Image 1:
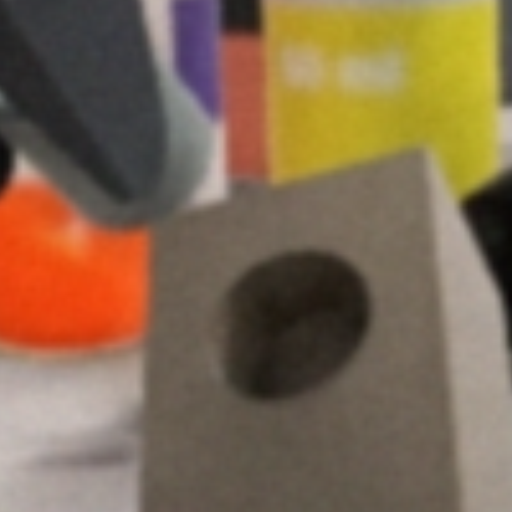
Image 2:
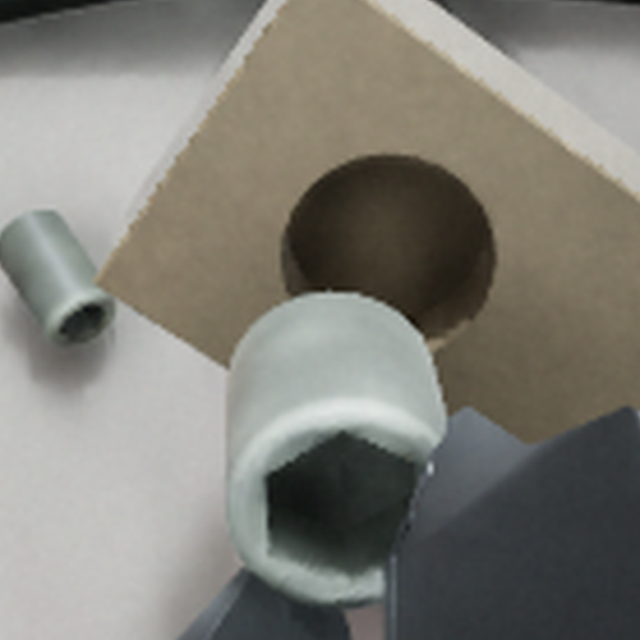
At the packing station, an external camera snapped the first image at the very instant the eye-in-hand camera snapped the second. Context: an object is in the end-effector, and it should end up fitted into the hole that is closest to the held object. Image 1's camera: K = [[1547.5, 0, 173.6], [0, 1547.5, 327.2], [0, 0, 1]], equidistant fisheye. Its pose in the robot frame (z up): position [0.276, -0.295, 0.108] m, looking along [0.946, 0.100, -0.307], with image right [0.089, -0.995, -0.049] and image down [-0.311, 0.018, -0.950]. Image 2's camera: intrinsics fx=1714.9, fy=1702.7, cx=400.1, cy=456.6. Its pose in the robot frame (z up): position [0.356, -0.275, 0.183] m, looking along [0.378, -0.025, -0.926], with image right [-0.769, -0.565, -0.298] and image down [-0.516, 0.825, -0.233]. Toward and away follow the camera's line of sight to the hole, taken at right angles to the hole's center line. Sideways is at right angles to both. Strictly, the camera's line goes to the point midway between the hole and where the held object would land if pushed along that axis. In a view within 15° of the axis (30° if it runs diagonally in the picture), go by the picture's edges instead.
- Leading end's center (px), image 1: [144, 166]
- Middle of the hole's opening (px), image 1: [286, 322]
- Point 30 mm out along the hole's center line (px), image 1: [150, 120]
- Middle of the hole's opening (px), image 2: [388, 259]
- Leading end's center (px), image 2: [331, 384]
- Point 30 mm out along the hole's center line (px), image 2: [396, 395]
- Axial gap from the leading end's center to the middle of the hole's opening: 22.9 mm
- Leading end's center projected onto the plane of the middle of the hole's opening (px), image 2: [335, 283]
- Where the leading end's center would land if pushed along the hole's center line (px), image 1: [247, 312]
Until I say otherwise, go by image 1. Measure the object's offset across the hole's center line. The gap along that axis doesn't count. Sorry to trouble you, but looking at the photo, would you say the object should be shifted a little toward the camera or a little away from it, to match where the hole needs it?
toward
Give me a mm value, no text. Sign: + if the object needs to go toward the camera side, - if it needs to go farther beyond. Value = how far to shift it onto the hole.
3.8
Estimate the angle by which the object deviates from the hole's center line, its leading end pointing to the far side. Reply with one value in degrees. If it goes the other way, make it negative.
4
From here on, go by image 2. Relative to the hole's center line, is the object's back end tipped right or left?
Right
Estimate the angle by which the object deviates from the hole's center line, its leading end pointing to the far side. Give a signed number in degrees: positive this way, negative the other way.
-5
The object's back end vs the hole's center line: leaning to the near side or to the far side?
Far side
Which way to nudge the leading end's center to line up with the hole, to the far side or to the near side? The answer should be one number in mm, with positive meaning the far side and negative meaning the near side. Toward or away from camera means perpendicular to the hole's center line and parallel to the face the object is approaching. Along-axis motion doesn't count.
-1.9
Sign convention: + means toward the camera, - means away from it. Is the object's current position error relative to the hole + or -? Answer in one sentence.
The error is -.
